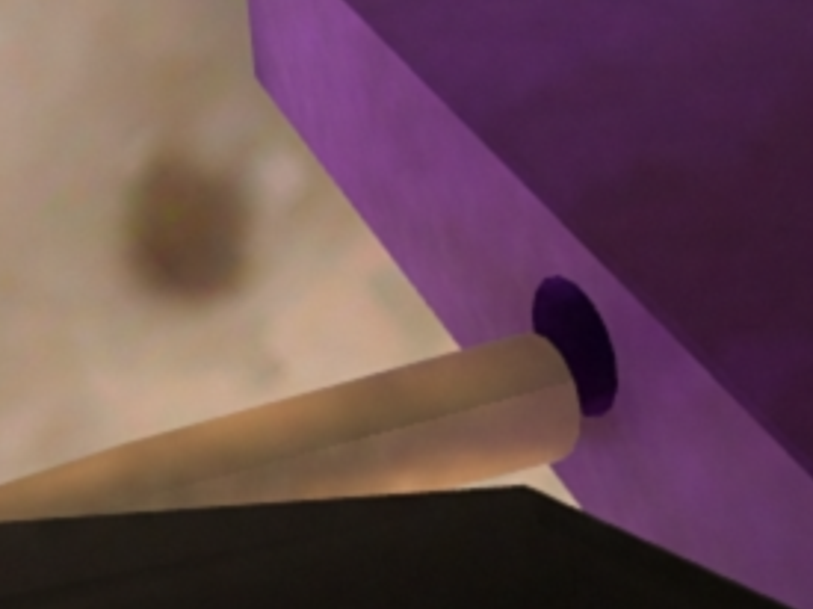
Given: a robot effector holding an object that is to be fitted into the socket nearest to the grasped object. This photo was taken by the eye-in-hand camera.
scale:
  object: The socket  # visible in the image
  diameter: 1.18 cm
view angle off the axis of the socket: 66 degrees
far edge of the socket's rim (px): (540, 359)
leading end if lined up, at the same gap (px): (527, 362)
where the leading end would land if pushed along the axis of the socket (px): (583, 382)
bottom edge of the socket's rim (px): (598, 418)
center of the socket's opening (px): (572, 347)

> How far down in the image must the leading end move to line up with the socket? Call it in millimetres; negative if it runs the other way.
-2.9

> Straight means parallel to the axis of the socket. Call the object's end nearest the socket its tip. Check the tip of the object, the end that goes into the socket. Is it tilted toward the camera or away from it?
Away from it

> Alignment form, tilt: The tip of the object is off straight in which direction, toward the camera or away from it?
The tip is off straight by 5° away from the camera.

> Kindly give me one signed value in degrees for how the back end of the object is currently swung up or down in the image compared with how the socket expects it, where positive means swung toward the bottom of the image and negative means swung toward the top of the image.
-3°

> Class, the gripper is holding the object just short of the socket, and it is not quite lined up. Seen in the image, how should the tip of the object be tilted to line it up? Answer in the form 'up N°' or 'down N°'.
up 3°
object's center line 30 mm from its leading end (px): (172, 495)
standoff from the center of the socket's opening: 3.4 mm
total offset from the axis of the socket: 2.9 mm
